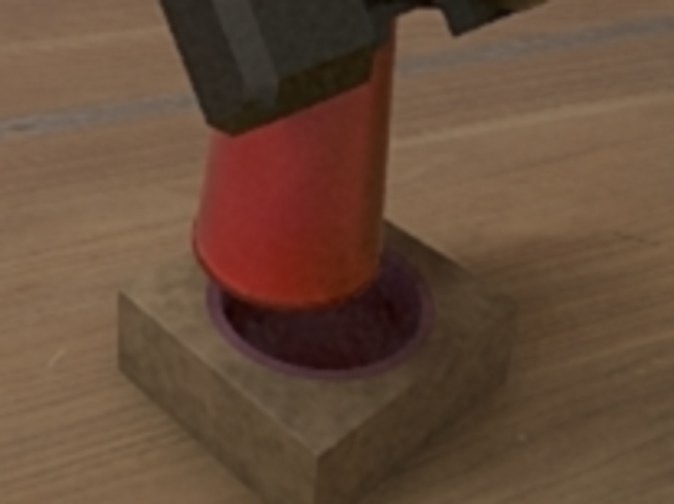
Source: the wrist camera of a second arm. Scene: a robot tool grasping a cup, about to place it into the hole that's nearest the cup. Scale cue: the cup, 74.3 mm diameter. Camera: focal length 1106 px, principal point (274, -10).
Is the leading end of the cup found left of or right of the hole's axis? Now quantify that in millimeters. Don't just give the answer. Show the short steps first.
Leading end at (287, 242), hole at (320, 296)
Gap along the axis ≈ 24.0 mm
Pushed straight in, it lands at (283, 292)
Its miss has a component of 37.5 px left
Scale that way ≈ 2.53 px/mm
Offset = 37.5 / 2.53 = 14.8 mm
So: 14.8 mm left
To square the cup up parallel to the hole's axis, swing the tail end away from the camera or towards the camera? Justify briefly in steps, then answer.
If it were straight, the cup would be seen about 53° from end-on
It's seen about 49° from end-on
Its tail end leans 53 - 49 = 4° towards the camera, so its leading end points away from the camera
So: away
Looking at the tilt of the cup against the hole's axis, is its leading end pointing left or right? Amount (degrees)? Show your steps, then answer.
Leading end at (287, 242)
50 mm back along its center line: (300, 137)
If it were straight, that would be at (296, 132)
The difference has a component of 4.9 px right
At about 2.72 px/mm, that's 4.9 / 2.72 = 1.8 mm
Its tail end leans asin(1.8 / 50) = 2° that way, so its leading end points left
So: 2 degrees left
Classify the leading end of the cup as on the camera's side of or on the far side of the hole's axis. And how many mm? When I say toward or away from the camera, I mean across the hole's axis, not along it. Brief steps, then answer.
Leading end at (287, 242), hole at (320, 296)
Gap along the axis ≈ 24.0 mm
Pushed straight in, it lands at (283, 292)
Its miss has a component of 1.0 px away from the camera
Scale that way ≈ 1.67 px/mm
Offset = 1.0 / 1.67 = 0.6 mm
So: 0.6 mm to the far side
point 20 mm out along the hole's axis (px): (324, 255)
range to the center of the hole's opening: 45.4 cm
